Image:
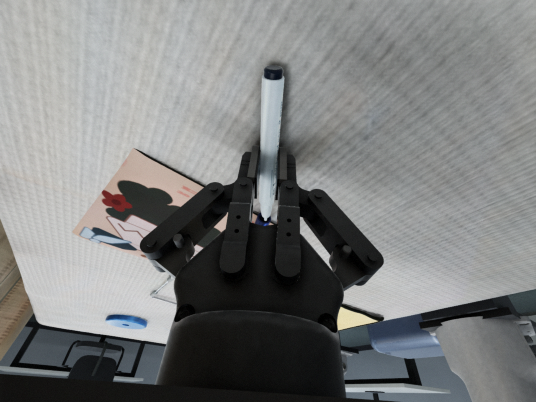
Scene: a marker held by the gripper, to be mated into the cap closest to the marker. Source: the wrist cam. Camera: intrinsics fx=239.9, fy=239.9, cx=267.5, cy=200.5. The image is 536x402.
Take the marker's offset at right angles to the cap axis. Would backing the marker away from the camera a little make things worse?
No
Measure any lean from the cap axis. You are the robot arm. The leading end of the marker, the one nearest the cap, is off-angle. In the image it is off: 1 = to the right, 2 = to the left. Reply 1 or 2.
1
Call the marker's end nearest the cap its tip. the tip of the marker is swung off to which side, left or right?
right
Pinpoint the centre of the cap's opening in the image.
[264, 217]
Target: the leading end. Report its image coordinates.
[265, 219]
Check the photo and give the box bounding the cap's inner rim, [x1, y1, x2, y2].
[259, 213, 269, 222]
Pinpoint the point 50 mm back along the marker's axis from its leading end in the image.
[267, 181]
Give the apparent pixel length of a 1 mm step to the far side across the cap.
0.7
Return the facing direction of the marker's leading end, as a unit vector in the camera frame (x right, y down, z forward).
[-0.04, 0.71, 0.71]
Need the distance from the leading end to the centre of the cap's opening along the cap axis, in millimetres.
7.4 mm
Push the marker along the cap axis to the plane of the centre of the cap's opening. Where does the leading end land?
[263, 224]
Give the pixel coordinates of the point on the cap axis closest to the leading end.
[266, 213]
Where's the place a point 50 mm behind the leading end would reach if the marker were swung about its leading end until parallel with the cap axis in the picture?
[281, 186]
